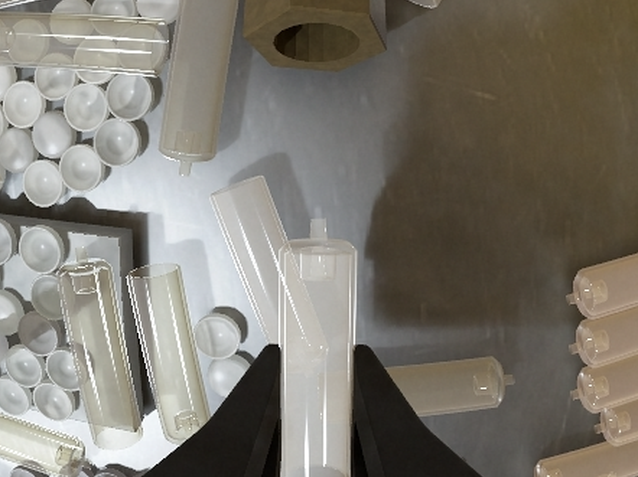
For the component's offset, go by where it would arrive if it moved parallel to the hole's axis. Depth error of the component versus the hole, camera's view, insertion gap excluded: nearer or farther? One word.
farther

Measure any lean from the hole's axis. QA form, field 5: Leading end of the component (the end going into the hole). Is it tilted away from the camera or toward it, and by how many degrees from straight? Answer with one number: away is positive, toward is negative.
-14°
